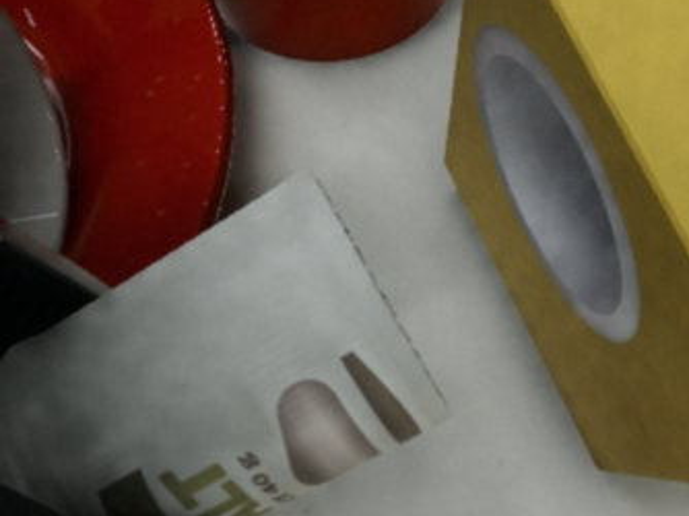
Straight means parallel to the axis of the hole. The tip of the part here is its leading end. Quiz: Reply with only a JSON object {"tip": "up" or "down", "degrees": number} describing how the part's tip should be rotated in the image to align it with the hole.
{"tip": "down", "degrees": 5}
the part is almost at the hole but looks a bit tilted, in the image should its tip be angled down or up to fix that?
its tip should be angled down.
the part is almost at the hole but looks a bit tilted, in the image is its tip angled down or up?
its tip is angled up.
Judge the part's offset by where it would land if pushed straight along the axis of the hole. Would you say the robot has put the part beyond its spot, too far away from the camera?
Yes
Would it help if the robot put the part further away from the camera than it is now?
No
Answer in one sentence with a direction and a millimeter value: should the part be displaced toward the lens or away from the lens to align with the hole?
It should be displaced 2.1 mm toward the lens.
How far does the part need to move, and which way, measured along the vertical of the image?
4.2 mm toward the top
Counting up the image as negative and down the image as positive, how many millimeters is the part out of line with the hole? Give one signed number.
+4.2 mm
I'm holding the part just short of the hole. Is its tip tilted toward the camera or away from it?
Toward the camera.
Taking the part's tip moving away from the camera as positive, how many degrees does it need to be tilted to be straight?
3°
